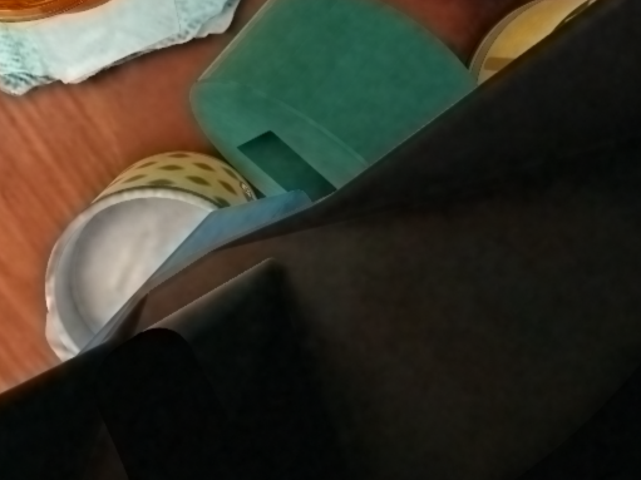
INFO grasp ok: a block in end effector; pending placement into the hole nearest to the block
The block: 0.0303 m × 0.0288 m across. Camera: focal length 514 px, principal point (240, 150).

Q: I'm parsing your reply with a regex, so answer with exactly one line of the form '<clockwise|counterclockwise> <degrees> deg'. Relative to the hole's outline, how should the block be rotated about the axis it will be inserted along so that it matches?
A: counterclockwise 10 deg
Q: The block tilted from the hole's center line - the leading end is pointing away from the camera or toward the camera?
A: away
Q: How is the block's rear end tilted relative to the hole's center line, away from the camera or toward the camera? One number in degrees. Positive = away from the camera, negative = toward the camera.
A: -21
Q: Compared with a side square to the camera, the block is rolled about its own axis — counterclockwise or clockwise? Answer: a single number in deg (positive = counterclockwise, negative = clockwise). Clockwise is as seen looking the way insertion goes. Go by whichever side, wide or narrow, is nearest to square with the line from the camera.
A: -29
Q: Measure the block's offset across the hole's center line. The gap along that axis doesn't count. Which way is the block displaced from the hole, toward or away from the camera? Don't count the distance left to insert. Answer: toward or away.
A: toward
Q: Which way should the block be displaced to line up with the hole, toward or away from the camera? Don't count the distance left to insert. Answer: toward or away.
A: away
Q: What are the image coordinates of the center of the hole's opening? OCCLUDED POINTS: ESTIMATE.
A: (295, 178)
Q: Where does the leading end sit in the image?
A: (294, 253)
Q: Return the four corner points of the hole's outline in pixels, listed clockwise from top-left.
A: (235, 147), (270, 129), (367, 215), (315, 216)
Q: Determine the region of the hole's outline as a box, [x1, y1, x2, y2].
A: [235, 129, 367, 216]
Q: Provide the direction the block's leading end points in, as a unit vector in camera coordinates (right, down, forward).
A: [0.57, -0.57, 0.60]
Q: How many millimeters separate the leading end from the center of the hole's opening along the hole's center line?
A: 20 mm
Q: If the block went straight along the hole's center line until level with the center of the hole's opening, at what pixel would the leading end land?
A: (347, 179)
